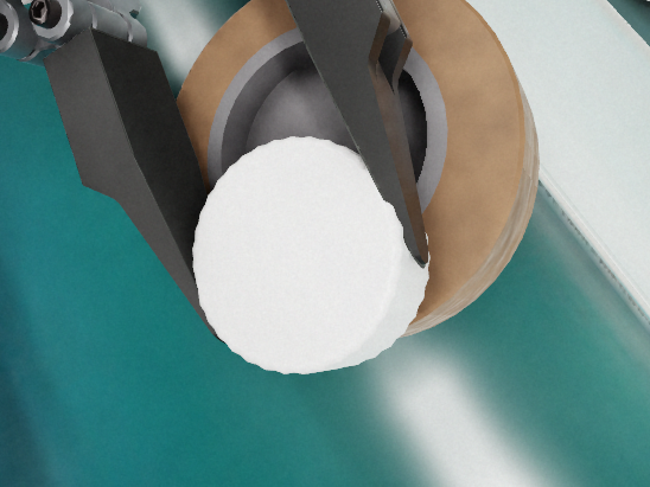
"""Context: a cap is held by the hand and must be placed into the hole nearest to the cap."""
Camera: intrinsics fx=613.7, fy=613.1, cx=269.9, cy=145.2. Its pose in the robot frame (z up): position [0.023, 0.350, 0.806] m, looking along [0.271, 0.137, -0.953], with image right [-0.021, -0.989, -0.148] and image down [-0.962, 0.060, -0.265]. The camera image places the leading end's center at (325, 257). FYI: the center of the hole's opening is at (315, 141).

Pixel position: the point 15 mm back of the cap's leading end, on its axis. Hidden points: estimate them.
(285, 249)
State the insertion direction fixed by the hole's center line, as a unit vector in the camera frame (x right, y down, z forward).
[0.49, 0.23, 0.84]
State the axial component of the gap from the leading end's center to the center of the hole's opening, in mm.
2.4 mm
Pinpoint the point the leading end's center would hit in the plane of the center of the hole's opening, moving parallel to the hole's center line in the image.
(331, 258)
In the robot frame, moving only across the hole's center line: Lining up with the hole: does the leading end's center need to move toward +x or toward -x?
+x
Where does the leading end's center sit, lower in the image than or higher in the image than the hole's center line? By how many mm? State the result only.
Lower, 19.0 mm
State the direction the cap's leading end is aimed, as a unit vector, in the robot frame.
[-0.01, -0.35, -0.94]
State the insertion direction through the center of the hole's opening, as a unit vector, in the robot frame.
[0.00, -0.35, -0.94]
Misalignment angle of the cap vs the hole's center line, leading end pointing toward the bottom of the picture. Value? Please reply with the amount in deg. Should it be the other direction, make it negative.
0
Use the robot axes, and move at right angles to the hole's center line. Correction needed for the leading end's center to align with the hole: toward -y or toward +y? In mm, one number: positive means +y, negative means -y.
2.0
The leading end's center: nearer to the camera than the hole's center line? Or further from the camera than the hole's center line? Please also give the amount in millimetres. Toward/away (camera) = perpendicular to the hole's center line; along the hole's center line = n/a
Nearer, 11.2 mm
